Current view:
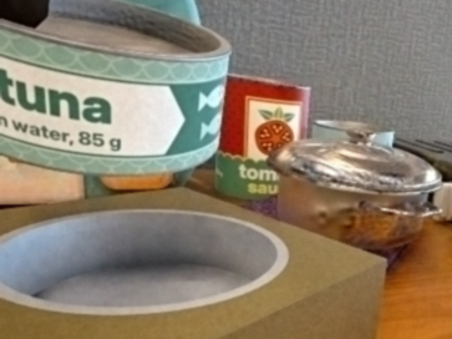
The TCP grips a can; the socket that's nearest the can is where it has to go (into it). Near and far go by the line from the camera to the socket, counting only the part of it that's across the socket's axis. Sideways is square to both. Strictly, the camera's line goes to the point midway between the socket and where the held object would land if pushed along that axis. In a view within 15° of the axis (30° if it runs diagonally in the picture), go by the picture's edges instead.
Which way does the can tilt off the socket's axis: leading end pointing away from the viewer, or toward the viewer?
away
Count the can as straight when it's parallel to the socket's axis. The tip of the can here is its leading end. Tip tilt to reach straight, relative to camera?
13° toward the camera.
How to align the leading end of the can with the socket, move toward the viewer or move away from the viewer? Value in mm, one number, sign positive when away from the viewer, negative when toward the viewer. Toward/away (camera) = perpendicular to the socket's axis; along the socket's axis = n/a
-29
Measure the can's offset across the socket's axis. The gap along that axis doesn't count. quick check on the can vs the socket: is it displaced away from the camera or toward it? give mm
away from the camera, 29 mm
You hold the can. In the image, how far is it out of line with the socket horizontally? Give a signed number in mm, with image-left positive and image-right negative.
+10 mm
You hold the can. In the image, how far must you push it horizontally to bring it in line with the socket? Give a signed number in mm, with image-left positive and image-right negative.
-10 mm
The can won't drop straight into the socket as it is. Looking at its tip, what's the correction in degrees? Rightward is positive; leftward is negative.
+3°
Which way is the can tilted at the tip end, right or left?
Left
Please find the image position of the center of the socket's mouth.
(151, 248)
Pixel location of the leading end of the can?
(103, 128)
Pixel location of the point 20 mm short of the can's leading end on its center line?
(102, 60)
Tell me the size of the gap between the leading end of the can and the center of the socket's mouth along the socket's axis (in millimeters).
28
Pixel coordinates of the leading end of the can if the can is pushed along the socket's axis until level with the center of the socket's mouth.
(109, 217)
